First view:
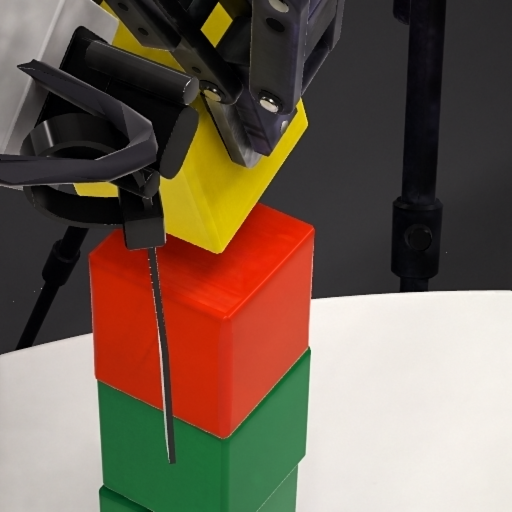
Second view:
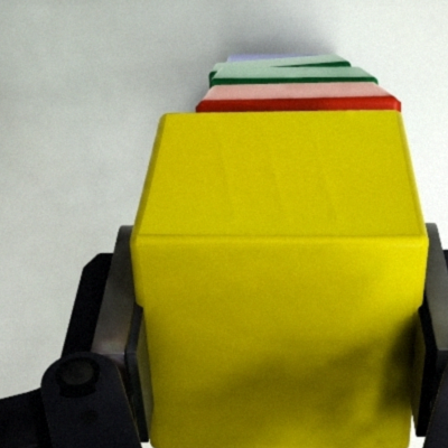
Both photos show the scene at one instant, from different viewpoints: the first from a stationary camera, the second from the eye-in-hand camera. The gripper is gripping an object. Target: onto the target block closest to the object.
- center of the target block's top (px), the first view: (202, 238)
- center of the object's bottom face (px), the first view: (192, 160)
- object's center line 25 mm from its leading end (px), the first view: (174, 107)
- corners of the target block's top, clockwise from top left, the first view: (84, 253), (179, 167), (317, 224), (228, 317)
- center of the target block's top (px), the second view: (299, 198)
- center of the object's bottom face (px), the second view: (281, 211)
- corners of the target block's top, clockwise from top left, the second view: (193, 100), (401, 96), (399, 292), (201, 296)
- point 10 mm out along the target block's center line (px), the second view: (300, 207)
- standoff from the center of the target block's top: 25.7 mm
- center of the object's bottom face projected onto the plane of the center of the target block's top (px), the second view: (279, 189)
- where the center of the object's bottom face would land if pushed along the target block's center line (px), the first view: (193, 228)
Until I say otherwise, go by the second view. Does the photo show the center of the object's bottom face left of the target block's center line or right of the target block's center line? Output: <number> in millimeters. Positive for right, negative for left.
-4.8
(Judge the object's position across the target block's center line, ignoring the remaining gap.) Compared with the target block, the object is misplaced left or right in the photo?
Left
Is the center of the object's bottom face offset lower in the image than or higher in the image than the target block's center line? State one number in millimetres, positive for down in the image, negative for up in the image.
-2.3
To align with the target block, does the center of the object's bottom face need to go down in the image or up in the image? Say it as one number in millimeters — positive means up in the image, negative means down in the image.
-2.3
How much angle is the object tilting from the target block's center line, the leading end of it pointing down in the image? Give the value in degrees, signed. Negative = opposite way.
-20
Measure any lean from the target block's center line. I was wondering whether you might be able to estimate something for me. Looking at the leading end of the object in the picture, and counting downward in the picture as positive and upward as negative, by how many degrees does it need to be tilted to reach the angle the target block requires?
+20°
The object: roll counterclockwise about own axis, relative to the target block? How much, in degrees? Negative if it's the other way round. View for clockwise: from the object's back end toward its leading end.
0
